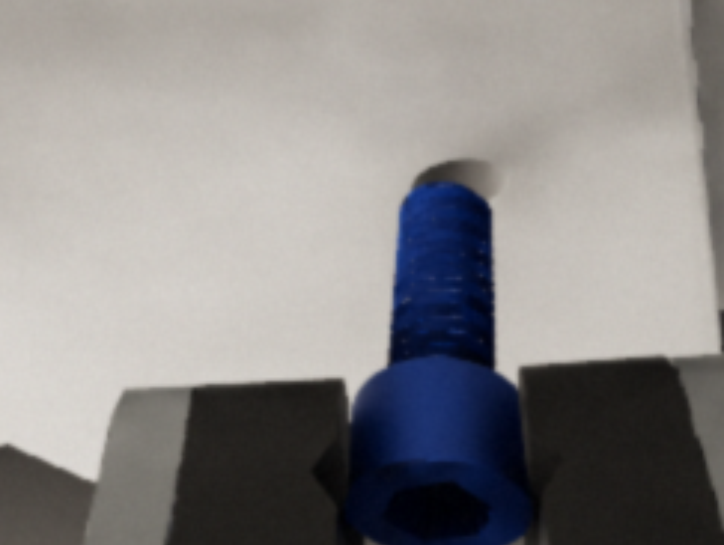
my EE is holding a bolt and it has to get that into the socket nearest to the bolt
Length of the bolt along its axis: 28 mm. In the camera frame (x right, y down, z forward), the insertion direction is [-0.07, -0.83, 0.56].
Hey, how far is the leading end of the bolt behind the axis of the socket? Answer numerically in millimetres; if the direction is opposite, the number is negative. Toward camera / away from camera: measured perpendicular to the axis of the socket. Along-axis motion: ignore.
-7.0
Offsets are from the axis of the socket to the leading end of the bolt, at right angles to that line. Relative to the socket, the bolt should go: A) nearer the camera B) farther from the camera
B
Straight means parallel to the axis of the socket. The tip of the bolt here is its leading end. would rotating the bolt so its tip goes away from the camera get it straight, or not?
no
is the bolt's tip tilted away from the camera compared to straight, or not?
yes
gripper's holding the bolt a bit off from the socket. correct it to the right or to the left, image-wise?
to the right
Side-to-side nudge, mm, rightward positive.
1.6 mm
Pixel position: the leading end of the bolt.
(445, 213)
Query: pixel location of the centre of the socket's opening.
(459, 186)
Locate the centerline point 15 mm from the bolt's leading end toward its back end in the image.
(441, 350)
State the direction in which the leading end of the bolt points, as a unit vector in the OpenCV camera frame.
[0.07, -0.65, 0.76]
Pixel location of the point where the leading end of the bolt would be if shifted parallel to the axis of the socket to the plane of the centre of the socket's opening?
(437, 148)
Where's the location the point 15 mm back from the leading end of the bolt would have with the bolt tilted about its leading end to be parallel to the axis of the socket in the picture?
(466, 377)
